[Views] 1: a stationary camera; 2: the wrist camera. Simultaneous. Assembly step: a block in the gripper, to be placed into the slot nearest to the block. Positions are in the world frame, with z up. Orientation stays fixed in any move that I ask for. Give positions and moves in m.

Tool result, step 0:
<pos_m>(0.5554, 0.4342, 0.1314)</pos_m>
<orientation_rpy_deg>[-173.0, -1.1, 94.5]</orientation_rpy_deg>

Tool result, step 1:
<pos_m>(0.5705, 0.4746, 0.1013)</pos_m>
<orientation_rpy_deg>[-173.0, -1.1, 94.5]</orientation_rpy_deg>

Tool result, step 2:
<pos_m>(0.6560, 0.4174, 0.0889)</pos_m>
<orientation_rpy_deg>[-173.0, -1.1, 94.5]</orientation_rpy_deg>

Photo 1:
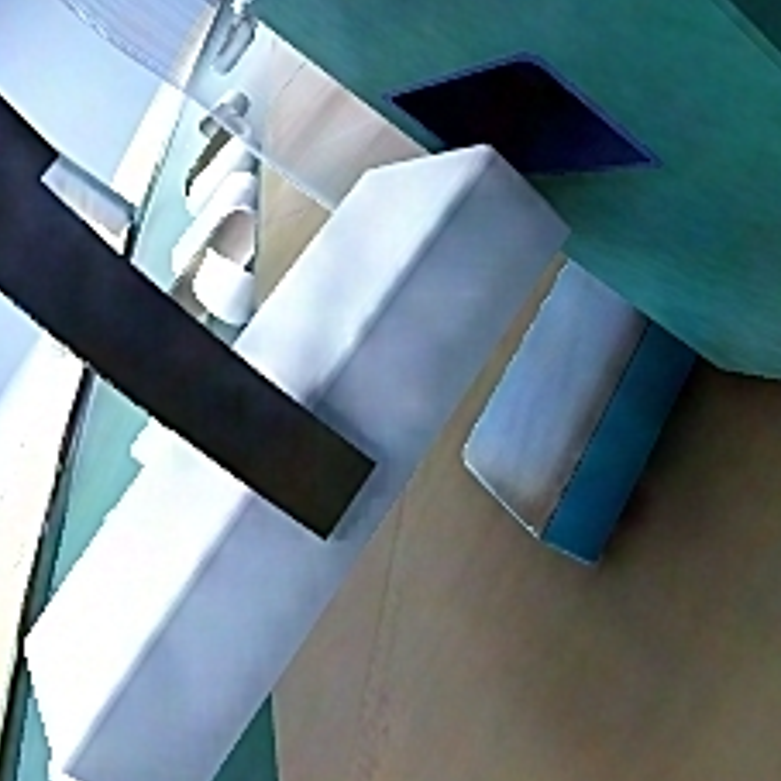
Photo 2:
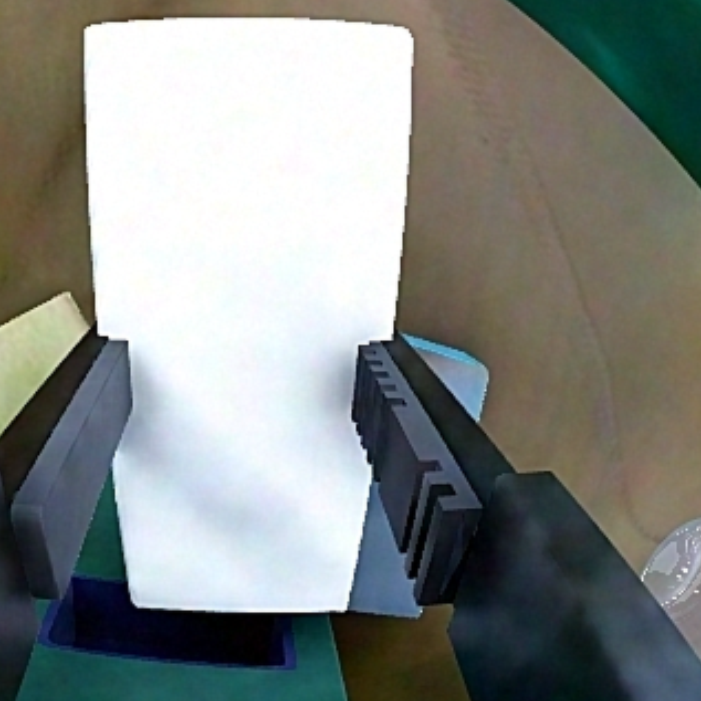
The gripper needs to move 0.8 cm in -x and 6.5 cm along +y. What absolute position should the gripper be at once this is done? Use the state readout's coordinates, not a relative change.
(0.6480, 0.4824, 0.0889)
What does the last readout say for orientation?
[-173.0, -1.1, 94.5]
